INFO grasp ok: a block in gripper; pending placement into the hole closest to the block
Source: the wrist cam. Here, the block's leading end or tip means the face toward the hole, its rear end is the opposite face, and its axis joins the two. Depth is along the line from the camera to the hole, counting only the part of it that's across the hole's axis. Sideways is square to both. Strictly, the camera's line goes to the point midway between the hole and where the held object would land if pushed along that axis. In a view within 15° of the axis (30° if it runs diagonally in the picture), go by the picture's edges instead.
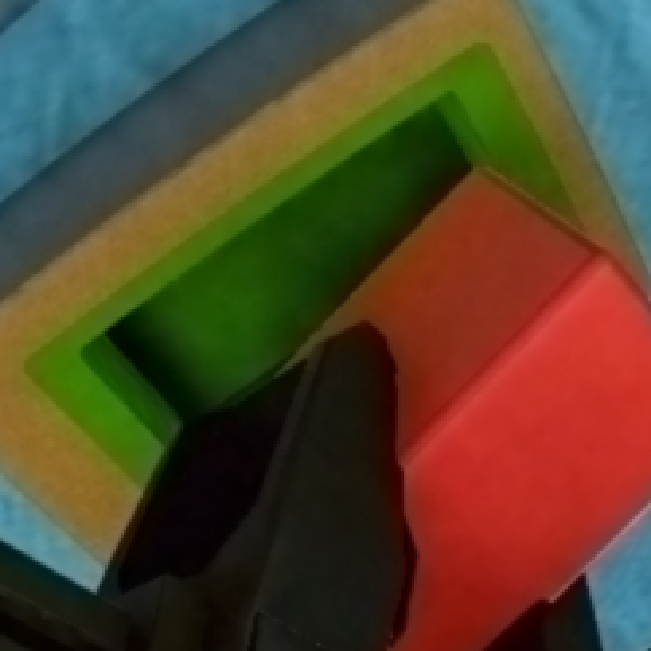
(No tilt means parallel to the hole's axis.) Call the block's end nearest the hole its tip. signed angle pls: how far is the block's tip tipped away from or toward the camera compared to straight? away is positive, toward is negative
+1.7°
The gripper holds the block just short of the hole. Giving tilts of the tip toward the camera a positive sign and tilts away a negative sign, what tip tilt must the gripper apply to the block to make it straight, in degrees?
+1.7°
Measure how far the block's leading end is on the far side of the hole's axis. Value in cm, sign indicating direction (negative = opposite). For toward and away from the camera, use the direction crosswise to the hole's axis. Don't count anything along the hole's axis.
0.72
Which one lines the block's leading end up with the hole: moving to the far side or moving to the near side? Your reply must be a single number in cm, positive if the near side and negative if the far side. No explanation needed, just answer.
0.72
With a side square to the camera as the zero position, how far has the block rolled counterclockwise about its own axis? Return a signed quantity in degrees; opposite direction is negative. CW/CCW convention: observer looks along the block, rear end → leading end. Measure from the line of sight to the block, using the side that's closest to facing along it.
14.4
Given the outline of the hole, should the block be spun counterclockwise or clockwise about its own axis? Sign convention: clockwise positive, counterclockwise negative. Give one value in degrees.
12.1
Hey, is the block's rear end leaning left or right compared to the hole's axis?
right
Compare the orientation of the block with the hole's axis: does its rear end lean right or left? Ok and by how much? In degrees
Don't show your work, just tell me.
right, 2.2 deg
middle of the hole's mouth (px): (320, 299)
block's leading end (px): (382, 409)
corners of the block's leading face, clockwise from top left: (479, 158), (613, 307), (303, 617), (138, 518)
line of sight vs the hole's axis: 29.5 deg
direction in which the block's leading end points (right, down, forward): [-0.32, -0.50, 0.81]
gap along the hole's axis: 1.93 cm
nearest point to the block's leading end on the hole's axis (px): (359, 368)
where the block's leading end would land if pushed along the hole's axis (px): (341, 338)
